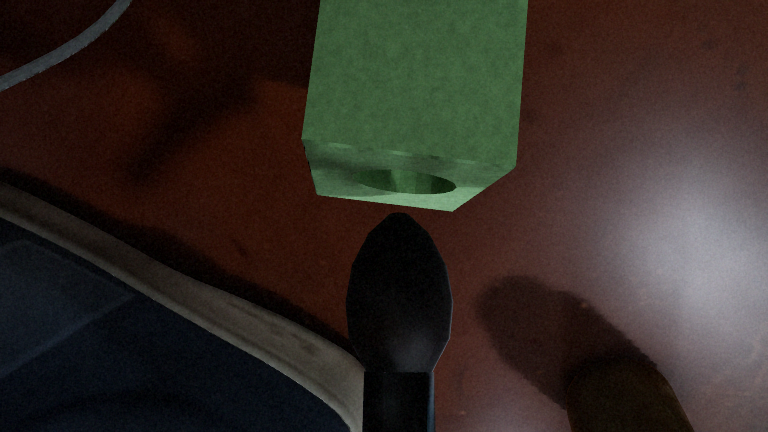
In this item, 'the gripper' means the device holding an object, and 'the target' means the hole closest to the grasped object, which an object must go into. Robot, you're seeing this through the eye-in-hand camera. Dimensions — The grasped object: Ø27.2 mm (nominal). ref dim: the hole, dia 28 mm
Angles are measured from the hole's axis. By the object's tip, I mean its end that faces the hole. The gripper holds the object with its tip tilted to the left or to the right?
The tip is tilted to the left.
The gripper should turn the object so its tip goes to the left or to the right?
So the tip goes to the right.
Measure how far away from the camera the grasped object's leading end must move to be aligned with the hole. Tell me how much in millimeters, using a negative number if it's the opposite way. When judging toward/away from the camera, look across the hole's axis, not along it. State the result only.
0
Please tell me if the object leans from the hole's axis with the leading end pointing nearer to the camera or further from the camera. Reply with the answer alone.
further
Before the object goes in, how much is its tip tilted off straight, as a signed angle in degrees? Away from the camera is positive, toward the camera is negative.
+7.6°
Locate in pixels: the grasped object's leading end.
(398, 215)
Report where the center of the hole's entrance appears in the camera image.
(403, 183)
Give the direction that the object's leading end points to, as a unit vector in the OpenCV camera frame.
[0.01, -0.96, 0.28]
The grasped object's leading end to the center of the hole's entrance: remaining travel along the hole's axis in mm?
9 mm
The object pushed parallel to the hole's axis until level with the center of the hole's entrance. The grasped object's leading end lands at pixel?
(402, 182)
